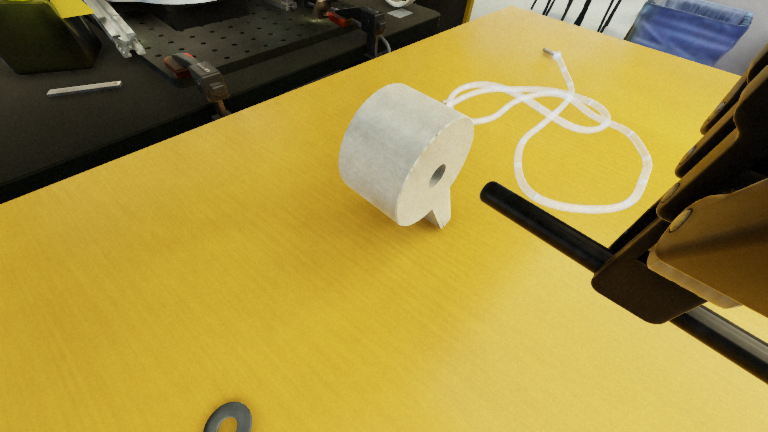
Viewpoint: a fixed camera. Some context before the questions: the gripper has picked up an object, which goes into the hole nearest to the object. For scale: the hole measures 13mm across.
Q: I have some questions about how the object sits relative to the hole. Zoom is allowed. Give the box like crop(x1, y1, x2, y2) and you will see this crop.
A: crop(400, 110, 570, 280)
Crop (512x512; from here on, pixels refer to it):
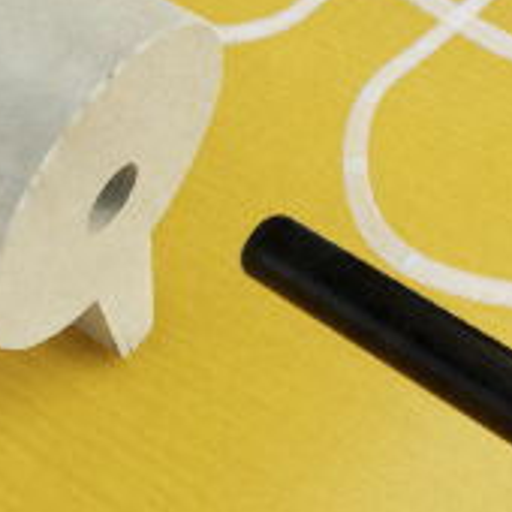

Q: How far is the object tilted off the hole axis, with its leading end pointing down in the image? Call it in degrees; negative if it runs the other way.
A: -0.6

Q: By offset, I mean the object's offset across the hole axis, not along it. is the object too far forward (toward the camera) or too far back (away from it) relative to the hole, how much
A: too far forward, 6 mm

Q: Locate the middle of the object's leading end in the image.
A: (252, 236)

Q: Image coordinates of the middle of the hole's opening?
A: (112, 199)

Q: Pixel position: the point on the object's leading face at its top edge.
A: (271, 209)

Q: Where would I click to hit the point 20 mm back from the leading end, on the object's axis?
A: (382, 317)

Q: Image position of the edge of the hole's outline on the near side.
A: (99, 192)

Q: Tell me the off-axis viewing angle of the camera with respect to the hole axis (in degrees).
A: 70.9

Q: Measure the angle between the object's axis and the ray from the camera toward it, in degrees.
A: 78.8

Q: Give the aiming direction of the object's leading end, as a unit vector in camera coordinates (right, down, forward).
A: [-0.72, -0.57, 0.40]

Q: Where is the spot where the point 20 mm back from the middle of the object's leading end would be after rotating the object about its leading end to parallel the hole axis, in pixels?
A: (383, 315)

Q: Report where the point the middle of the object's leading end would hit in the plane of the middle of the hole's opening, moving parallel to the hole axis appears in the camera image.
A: (122, 158)

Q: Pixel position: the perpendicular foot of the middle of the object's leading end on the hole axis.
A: (234, 276)
